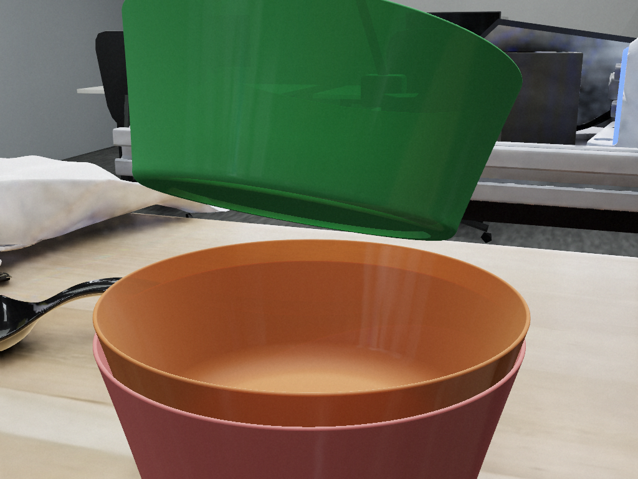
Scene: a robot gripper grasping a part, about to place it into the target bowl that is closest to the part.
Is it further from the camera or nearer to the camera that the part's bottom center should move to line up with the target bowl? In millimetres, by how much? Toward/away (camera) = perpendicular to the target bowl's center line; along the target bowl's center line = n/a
Nearer, 20 mm
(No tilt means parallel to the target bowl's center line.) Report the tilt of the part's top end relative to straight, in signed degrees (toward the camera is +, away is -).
-18.0°
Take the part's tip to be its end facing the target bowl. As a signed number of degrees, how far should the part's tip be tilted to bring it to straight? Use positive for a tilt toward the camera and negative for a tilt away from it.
-18.0°
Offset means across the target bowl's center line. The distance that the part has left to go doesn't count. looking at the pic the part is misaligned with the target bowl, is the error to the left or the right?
to the left
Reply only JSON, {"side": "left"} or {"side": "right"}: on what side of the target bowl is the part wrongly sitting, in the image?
{"side": "left"}
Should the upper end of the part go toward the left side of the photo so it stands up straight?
Yes
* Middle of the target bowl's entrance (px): [312, 298]
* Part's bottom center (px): [293, 213]
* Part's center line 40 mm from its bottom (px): [317, 84]
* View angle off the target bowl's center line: 69.9°
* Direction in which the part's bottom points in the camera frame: [-0.18, 0.98, -0.04]
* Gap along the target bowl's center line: 20 mm
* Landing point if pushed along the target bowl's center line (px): [293, 276]
